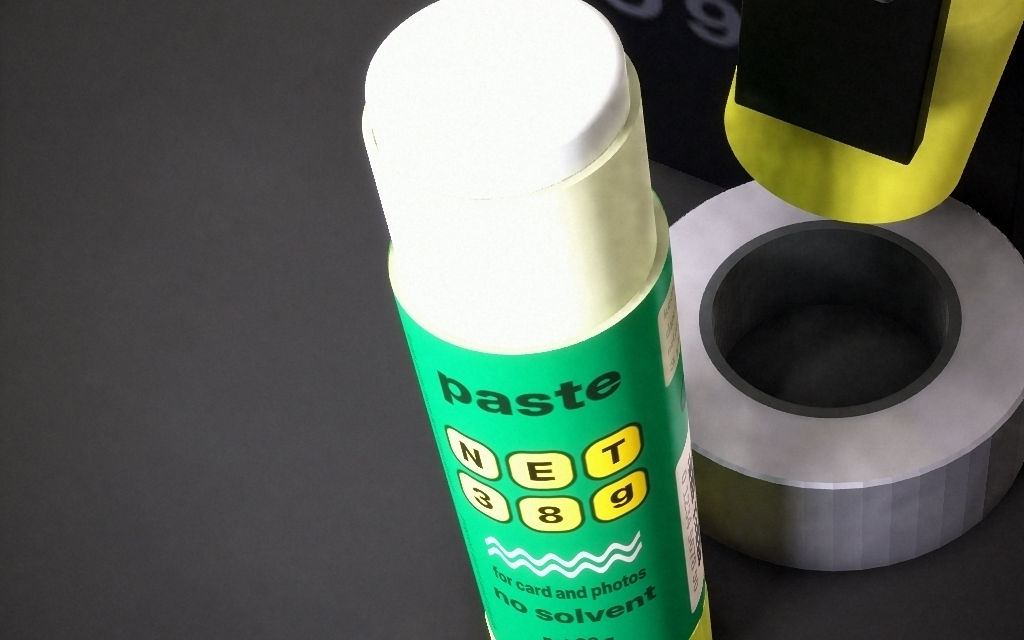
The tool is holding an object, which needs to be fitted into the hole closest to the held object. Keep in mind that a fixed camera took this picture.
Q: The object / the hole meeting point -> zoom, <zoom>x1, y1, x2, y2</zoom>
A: <zoom>394, 0, 1024, 630</zoom>
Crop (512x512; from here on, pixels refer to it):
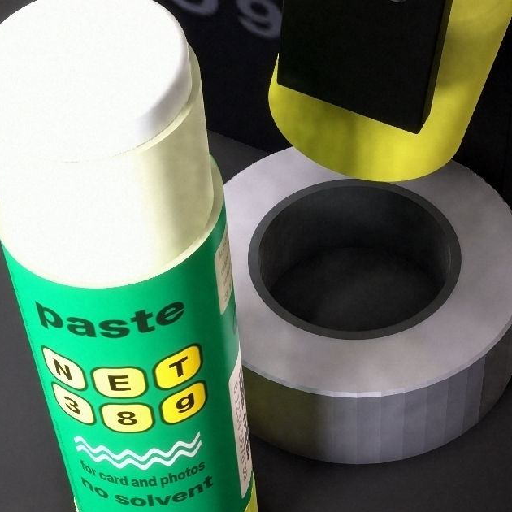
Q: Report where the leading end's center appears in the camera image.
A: (365,110)
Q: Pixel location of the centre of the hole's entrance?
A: (353,255)
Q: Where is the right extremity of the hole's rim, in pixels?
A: (450,255)
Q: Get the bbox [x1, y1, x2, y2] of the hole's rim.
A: [257, 185, 450, 331]
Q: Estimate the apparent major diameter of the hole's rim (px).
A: 193
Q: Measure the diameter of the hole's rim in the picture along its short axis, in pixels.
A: 145
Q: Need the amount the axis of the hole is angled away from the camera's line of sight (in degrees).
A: 40.0
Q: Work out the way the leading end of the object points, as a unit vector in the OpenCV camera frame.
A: [-0.10, 0.64, 0.76]
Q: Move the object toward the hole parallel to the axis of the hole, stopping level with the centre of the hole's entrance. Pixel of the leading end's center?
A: (364,265)
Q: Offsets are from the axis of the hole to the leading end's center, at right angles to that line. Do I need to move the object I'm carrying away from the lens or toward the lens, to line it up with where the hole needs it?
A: I need to move it away from the lens.
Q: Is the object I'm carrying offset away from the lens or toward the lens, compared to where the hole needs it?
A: It's offset toward the lens.
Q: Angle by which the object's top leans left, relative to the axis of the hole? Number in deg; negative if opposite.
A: -13.4
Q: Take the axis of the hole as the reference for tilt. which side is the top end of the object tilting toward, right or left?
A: right
